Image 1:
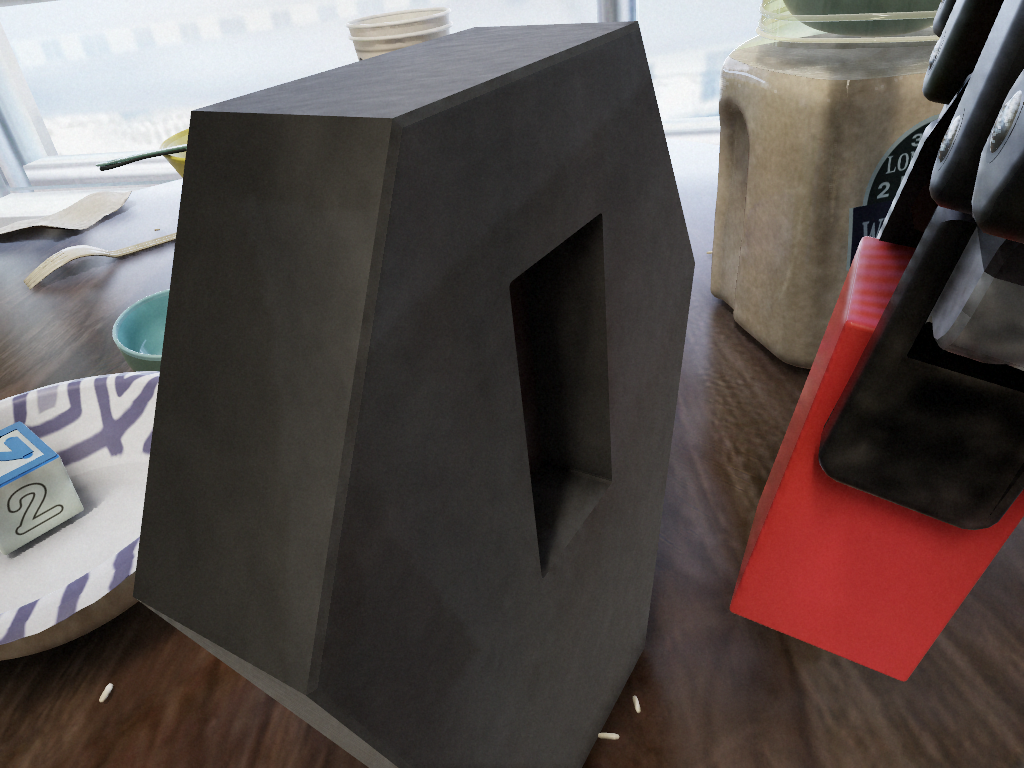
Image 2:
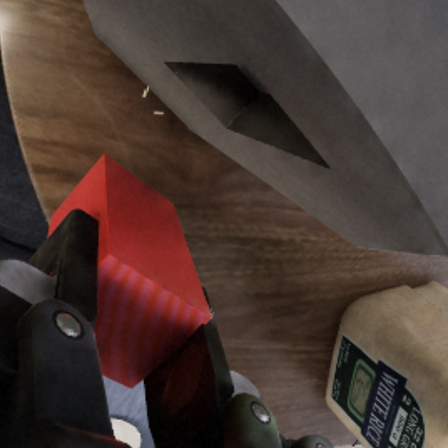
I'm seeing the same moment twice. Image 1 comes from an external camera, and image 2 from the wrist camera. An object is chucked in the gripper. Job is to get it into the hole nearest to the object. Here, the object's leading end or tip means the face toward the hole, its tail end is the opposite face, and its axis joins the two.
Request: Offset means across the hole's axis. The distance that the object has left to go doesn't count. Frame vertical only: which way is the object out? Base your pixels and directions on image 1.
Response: Toward the top
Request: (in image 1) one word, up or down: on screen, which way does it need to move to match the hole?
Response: down
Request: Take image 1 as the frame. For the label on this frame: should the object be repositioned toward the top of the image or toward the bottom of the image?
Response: Bottom
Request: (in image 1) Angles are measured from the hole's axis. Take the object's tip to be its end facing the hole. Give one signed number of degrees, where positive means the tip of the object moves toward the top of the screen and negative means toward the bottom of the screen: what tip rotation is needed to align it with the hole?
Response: -5
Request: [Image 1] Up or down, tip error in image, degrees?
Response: Up 5°
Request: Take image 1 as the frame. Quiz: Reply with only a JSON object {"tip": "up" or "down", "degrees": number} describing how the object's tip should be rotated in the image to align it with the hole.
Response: {"tip": "down", "degrees": 5}
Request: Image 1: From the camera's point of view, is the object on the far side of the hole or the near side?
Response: The far side
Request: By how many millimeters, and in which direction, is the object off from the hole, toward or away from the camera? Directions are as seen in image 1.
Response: 3.8 mm away from the camera
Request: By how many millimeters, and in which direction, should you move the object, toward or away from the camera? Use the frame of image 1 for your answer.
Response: 3.8 mm toward the camera
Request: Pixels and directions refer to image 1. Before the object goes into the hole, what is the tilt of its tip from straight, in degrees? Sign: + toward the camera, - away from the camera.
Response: +11°
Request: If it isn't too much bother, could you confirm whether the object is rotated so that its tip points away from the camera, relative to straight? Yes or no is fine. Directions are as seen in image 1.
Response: No
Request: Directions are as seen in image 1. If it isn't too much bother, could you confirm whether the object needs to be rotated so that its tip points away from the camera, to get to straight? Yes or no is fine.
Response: Yes
